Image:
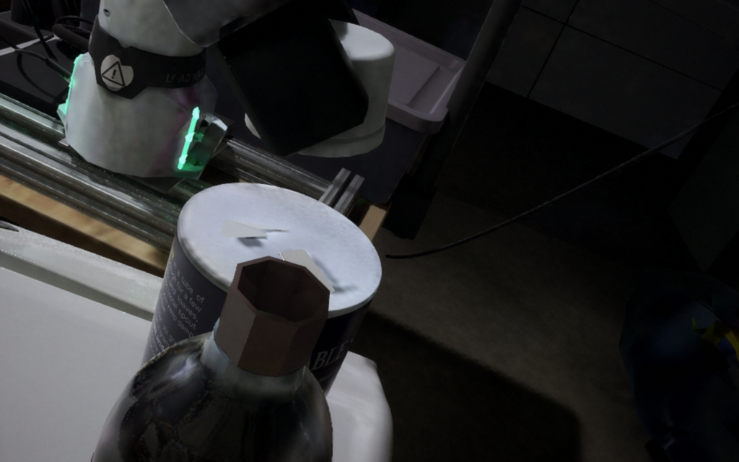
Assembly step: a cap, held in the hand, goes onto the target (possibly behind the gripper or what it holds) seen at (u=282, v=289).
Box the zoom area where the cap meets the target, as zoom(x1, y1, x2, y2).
zoom(60, 0, 460, 400)
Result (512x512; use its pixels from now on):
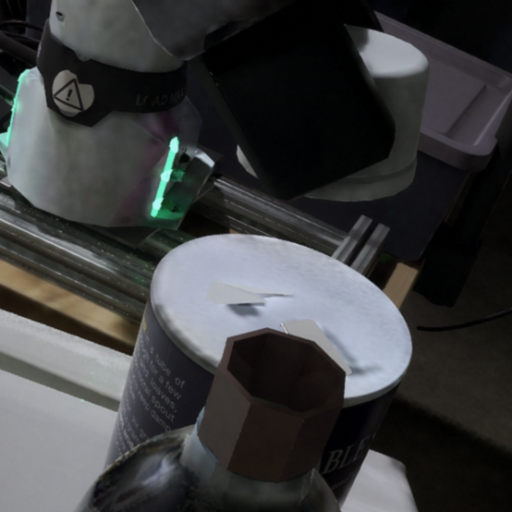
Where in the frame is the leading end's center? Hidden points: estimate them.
(326, 162)
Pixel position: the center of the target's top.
(285, 370)
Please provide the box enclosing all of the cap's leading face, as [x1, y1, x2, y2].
[237, 128, 413, 202]
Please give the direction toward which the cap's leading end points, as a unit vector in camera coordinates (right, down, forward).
[-0.15, 0.84, 0.51]
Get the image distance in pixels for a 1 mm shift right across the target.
5.3
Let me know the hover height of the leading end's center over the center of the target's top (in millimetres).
38.9 mm
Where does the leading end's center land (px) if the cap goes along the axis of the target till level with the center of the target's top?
(264, 335)
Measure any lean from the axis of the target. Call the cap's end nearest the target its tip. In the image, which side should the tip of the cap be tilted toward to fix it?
Left
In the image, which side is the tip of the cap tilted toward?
Right
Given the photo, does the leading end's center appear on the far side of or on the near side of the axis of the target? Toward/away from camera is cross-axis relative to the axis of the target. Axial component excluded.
far side
